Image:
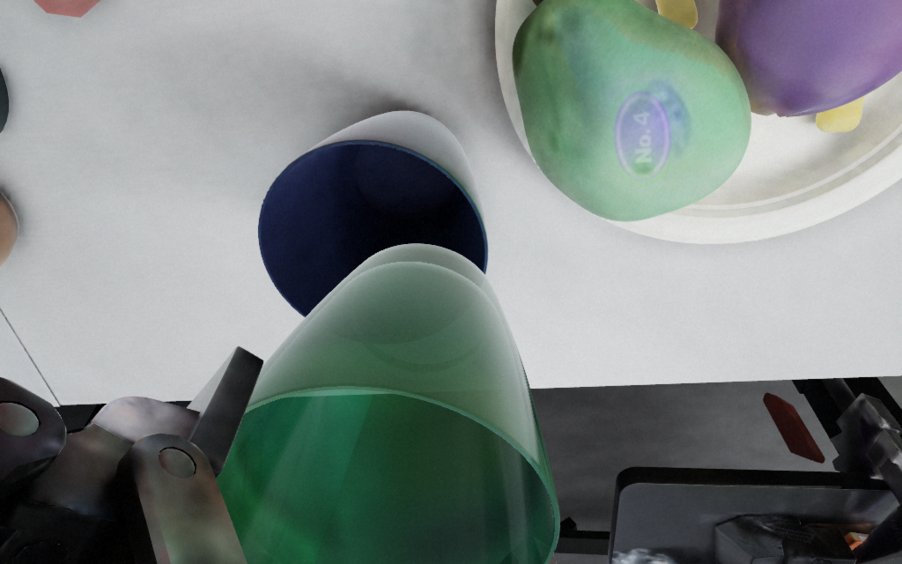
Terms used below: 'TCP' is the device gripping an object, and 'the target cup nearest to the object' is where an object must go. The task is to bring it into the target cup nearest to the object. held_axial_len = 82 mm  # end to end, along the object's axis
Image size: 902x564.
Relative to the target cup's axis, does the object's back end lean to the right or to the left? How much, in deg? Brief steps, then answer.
Leading end at (421, 310)
50 mm back along its center line: (400, 420)
If it were straight, that would be at (395, 420)
The difference has a component of 4.8 px to the right
At about 3.88 px/mm, that's 4.8 / 3.88 = 1.2 mm
Its back end leans asin(1.2 / 50) = 1° that way, so its leading end points to the left
So: Right, 1°
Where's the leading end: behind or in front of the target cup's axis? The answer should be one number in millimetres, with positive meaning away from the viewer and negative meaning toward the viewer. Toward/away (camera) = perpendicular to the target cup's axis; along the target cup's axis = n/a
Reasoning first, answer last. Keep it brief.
Leading end at (421, 310), target cup at (372, 252)
Gap along the axis ≈ 14.1 mm
Pushed straight in, it lands at (426, 287)
Its miss has a component of 17.3 px away from the viewer
Scale that way ≈ 2.46 px/mm
Offset = 17.3 / 2.46 = 7.0 mm
So: +7.0
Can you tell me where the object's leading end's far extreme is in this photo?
(400, 366)
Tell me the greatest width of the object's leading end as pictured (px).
155 px
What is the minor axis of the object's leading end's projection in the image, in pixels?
127 px
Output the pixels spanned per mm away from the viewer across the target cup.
2.5
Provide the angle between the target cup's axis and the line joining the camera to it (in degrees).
32°
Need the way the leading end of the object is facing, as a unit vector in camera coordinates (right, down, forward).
[0.07, -0.53, 0.85]
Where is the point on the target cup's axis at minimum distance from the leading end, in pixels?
(363, 273)
